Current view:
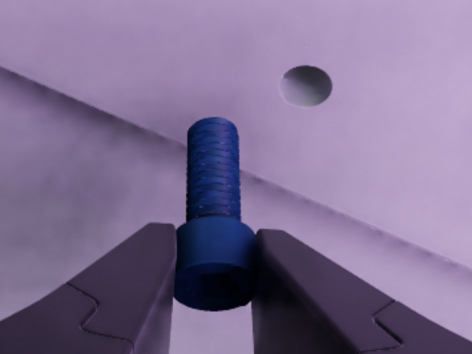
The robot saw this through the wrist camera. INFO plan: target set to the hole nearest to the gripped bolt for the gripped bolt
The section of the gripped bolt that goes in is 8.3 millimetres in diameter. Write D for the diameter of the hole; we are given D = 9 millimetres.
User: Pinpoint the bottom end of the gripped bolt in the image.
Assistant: [212, 133]
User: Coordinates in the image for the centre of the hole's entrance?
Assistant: [305, 87]
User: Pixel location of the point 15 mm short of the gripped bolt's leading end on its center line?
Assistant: [214, 211]
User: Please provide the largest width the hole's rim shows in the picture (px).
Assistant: 52
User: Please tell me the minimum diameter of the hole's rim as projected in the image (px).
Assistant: 41
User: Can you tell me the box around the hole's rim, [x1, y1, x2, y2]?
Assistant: [279, 66, 331, 107]
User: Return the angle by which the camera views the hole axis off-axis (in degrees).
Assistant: 37
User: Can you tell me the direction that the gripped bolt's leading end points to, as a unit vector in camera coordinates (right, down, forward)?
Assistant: [-0.01, -0.69, 0.73]
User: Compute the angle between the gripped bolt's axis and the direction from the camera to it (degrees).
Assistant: 50
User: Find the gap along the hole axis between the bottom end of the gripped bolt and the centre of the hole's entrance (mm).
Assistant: 17.8
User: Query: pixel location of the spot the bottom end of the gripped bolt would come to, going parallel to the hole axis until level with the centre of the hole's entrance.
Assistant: [217, 67]
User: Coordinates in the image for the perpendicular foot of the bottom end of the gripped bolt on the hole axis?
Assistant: [307, 154]
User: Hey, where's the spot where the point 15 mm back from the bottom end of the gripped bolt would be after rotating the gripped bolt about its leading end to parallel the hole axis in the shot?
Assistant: [207, 199]
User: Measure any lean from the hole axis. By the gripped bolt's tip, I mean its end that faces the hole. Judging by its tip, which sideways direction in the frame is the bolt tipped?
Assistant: Left
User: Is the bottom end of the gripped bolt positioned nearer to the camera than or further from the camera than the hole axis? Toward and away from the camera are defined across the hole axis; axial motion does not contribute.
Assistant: nearer
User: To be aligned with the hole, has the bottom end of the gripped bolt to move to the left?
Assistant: no
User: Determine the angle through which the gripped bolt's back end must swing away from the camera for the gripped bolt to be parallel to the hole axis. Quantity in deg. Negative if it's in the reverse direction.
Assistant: -10
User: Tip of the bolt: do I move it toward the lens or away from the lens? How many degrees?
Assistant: Away from the lens, 10°
